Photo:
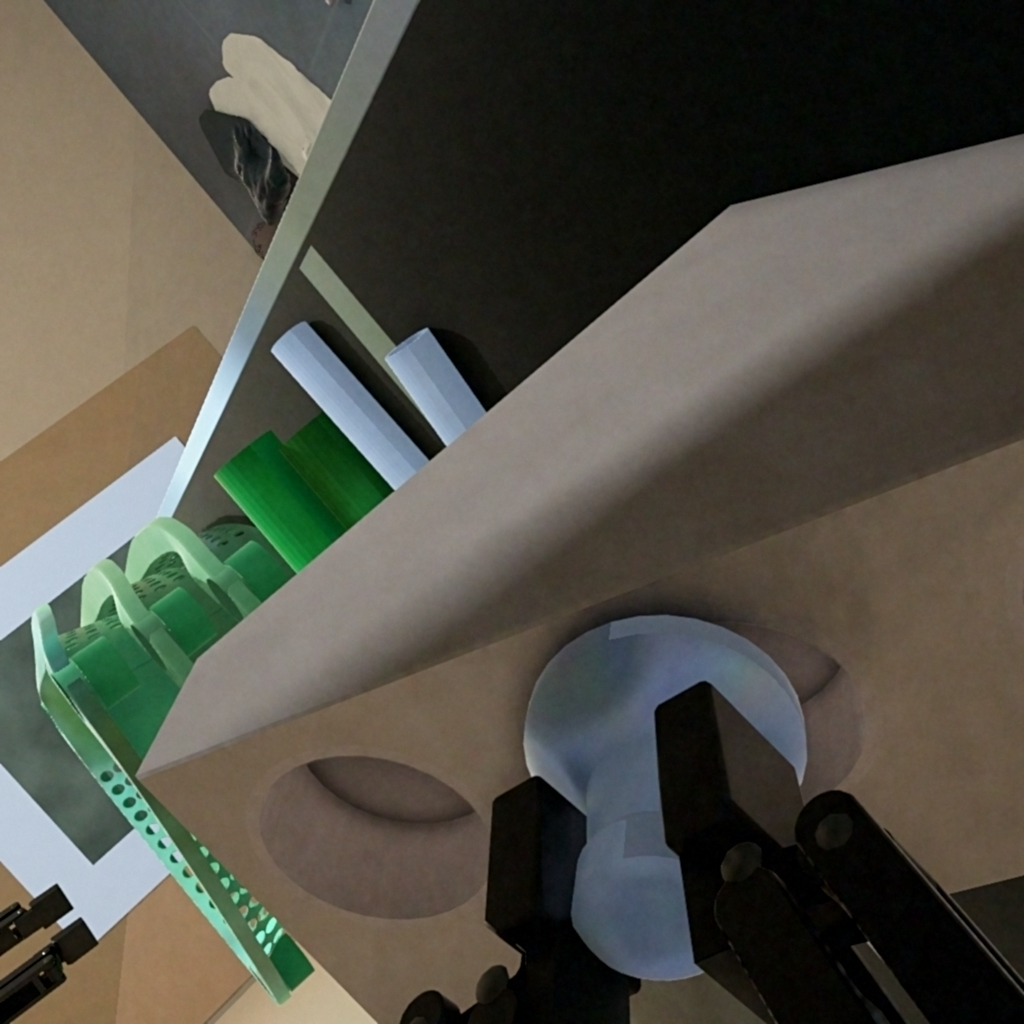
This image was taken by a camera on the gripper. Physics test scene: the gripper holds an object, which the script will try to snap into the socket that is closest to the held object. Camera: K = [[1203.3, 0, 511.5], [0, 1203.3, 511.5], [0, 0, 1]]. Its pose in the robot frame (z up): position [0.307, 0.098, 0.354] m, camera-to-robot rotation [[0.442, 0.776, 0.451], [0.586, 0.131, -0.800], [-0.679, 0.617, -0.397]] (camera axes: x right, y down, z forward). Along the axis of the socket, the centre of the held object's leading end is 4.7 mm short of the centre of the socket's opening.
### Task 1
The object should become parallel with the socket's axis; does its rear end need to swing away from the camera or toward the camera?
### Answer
Away
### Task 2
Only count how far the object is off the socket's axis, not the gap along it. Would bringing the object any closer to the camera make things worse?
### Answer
Yes
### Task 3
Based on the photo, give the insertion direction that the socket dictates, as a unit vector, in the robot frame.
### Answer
[0.00, -0.65, -0.76]
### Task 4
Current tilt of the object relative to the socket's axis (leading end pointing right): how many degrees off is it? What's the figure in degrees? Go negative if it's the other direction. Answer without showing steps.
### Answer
0
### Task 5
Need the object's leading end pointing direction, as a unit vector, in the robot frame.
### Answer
[0.11, -0.68, -0.72]
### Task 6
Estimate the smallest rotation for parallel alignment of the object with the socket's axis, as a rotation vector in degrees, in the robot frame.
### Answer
[2, 5, -4]
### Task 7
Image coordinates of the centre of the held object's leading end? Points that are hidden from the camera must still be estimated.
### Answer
(663, 732)
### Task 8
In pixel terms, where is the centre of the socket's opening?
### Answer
(726, 727)
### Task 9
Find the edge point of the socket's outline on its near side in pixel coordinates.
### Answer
(729, 621)
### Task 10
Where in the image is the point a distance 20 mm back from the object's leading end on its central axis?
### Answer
(658, 840)
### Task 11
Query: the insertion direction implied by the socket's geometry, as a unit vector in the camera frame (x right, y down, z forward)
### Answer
[0.13, -0.55, 0.82]
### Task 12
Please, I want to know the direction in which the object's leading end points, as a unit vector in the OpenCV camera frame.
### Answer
[0.14, -0.45, 0.88]
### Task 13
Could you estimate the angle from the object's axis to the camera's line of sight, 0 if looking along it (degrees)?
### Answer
37
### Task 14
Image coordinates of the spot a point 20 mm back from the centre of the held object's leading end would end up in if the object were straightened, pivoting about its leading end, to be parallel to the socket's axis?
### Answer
(658, 855)
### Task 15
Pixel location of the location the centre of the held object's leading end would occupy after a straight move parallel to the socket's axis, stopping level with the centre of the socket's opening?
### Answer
(664, 706)
